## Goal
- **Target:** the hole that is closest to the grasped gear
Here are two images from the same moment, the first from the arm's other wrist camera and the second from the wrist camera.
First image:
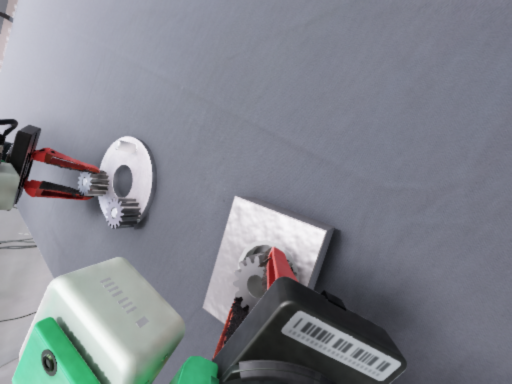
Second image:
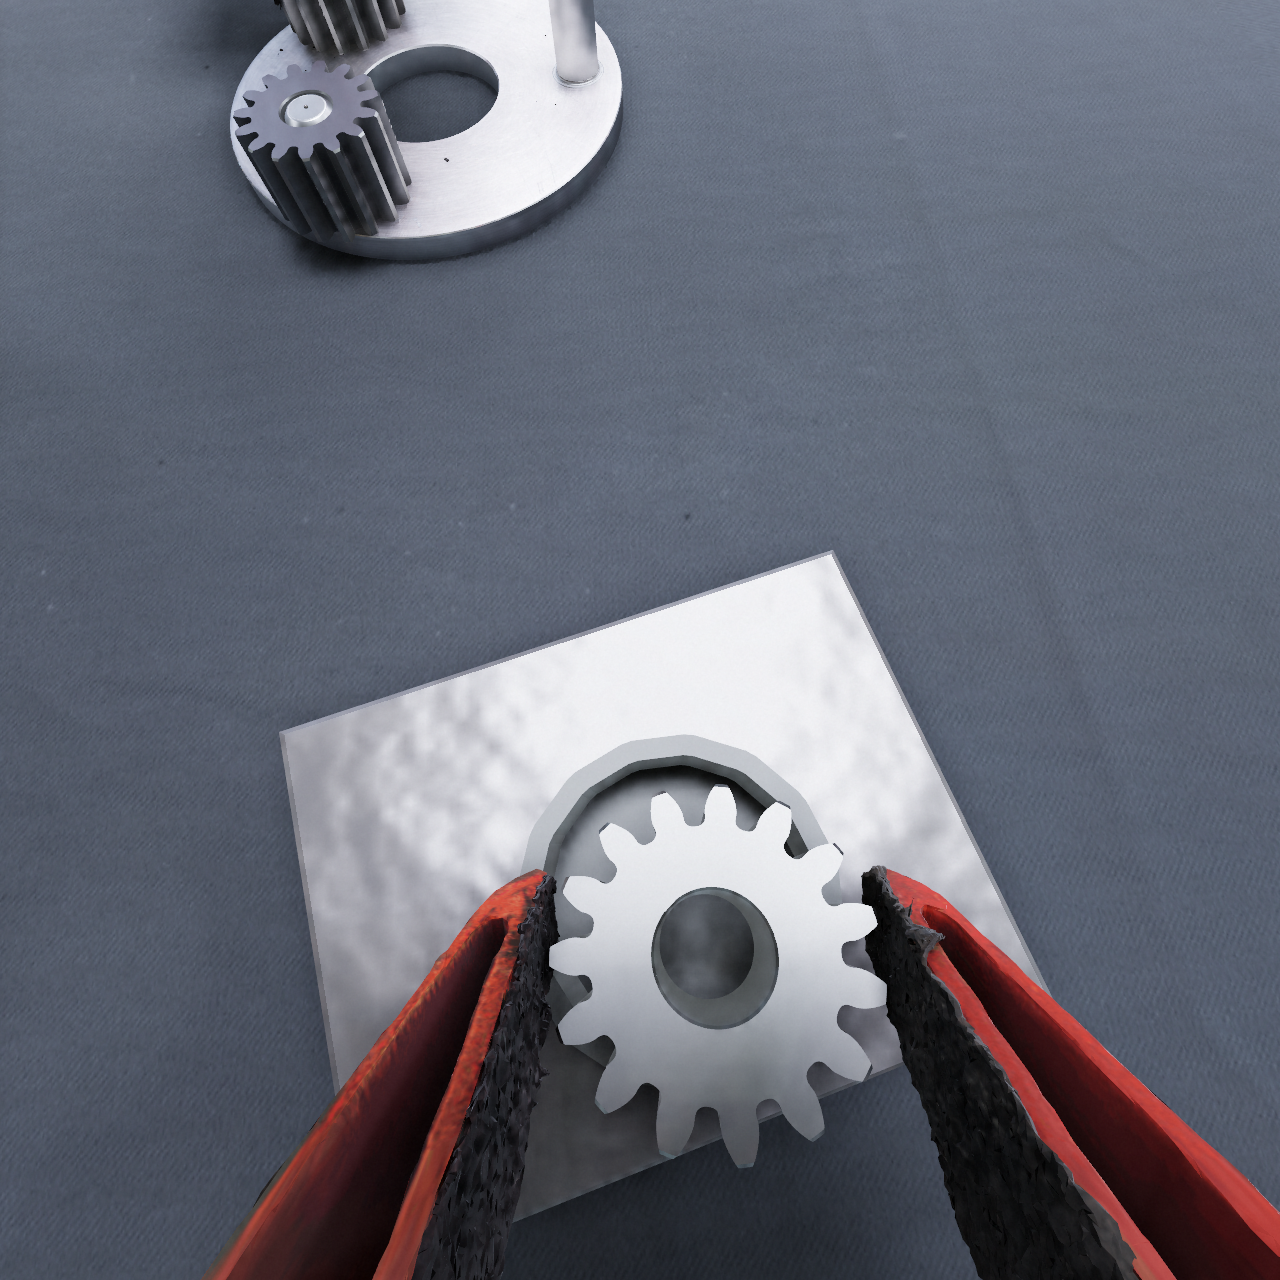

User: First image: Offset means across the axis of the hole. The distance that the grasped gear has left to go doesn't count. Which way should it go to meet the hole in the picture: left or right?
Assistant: Left
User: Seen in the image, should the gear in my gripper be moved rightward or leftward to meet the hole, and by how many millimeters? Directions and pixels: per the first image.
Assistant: Leftward, 8.0 mm
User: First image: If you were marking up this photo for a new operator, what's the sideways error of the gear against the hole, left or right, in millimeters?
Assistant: Right, 8.0 mm
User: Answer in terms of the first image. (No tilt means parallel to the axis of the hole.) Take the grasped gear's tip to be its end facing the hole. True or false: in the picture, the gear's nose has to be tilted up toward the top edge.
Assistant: True
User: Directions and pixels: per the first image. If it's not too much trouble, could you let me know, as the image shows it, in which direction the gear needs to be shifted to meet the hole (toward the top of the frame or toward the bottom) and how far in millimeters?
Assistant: Toward the top of the frame, 0.8 mm
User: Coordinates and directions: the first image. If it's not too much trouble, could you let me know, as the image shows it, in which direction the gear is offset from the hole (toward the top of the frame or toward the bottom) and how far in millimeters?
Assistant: Toward the bottom of the frame, 0.8 mm
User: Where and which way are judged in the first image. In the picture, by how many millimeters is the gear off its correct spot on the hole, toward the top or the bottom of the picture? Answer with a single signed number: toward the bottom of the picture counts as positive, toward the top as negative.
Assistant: +0.8 mm
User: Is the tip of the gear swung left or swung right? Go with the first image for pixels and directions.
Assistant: It's swung right.
